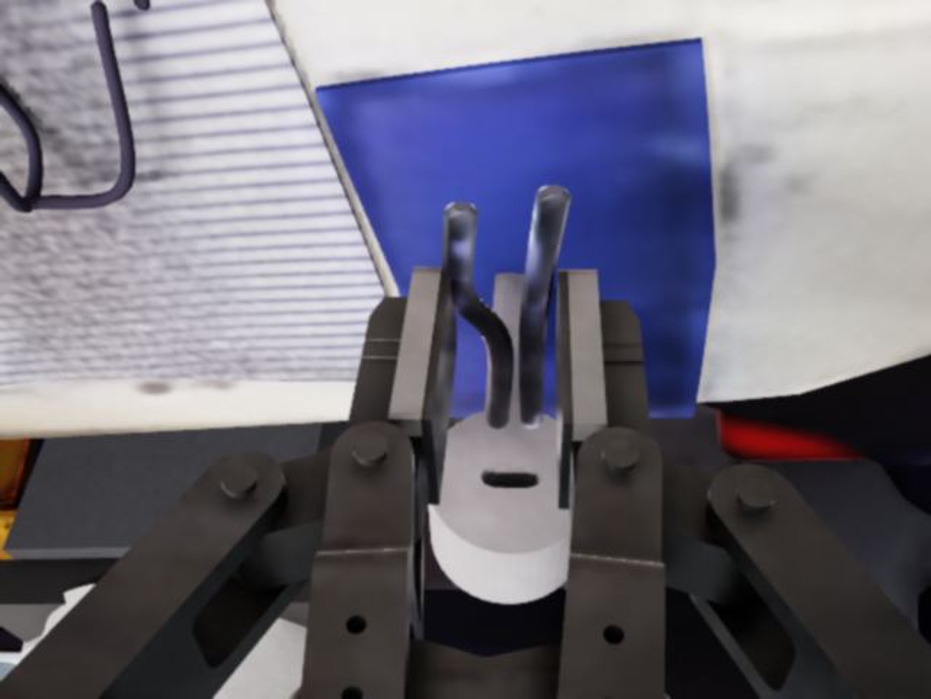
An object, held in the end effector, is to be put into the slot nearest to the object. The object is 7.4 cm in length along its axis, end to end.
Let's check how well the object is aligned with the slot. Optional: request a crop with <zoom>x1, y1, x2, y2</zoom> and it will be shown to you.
<zoom>400, 260, 630, 490</zoom>
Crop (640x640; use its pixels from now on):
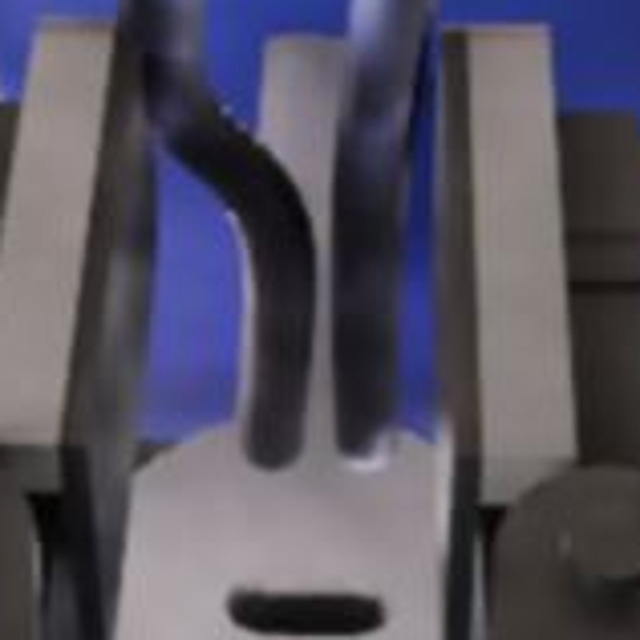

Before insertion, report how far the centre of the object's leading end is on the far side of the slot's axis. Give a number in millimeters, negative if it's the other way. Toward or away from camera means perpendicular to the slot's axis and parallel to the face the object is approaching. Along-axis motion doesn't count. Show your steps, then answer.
Leading end at [317, 457], slot at [308, 606]
Gap along the axis ≈ 8.4 mm
Pushed straight in, it lands at [314, 513]
Its miss has a component of 92.8 px to the far side
Scale that way ≈ 10.98 px/mm
Offset = 92.8 / 10.98 = 8.5 mm
Answer: 8.5

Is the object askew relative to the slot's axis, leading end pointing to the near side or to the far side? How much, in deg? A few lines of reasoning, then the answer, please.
If it were straight, the object would be seen about 32° from end-on
It's seen about 30° from end-on
Its rear end leans 32 - 30 = 2° to the near side, so its leading end points to the far side
Answer: Far side, 2 deg

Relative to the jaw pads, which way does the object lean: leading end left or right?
Left

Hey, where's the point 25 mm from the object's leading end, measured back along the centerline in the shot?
[328, 281]

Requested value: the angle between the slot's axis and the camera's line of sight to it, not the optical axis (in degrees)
29 deg

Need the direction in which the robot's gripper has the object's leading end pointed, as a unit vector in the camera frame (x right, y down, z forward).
[0.01, 0.56, 0.83]

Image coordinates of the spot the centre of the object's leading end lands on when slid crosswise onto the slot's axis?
[312, 552]

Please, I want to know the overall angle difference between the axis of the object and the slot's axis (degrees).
2 deg
